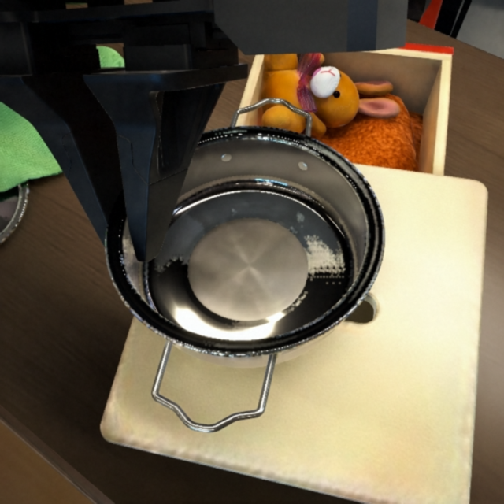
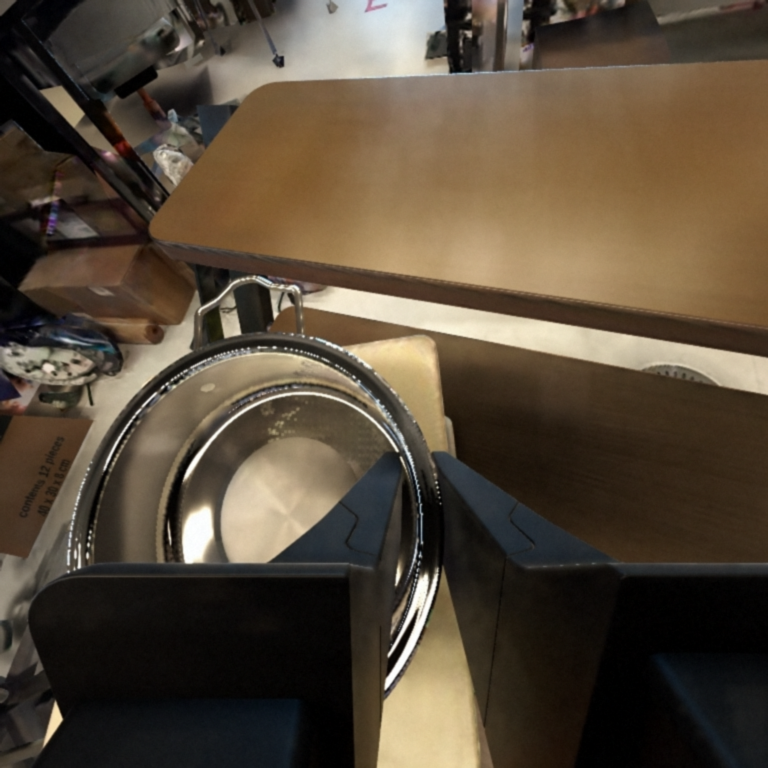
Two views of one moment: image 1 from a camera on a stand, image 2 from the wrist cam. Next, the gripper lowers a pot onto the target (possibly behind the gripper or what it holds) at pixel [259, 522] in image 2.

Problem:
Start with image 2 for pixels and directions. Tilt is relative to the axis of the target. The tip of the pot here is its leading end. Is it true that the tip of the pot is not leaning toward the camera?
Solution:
Yes

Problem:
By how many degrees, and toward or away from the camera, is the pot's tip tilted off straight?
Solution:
3 degrees, away from the camera.

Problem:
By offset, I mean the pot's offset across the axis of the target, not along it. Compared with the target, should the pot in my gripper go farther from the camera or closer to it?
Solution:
It should go farther from the camera.

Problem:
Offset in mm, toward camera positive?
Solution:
24.0 mm

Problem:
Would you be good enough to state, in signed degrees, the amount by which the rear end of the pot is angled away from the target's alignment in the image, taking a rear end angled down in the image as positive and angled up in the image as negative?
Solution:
+10°

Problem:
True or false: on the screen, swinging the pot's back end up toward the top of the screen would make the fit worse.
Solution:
False

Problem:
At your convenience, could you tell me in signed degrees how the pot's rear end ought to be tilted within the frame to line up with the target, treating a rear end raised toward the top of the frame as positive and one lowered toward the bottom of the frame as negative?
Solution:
+10°

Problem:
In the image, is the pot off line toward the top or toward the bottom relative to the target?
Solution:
Toward the top

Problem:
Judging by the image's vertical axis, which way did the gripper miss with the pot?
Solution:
Up
